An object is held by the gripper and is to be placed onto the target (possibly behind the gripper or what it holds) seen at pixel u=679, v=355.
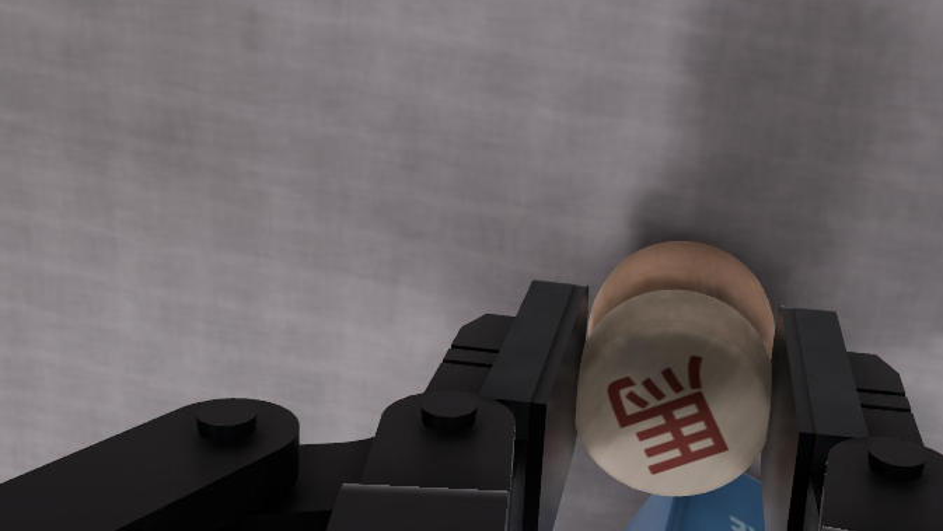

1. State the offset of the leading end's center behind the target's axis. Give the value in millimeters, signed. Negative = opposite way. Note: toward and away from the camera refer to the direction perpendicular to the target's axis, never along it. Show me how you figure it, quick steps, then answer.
Leading end at [675, 371], target at [679, 355]
Gap along the axis ≈ 5.0 mm
Pushed straight on, it lands at [678, 352]
Its miss has a component of 3.4 px toward the viewer
Scale that way ≈ 6.55 px/mm
Offset = 3.4 / 6.55 = 0.5 mm
Final answer: -0.5
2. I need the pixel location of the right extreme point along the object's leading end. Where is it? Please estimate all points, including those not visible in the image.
[771, 382]
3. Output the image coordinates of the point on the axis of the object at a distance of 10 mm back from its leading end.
[671, 413]
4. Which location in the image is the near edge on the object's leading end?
[685, 286]
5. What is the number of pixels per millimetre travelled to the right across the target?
7.6
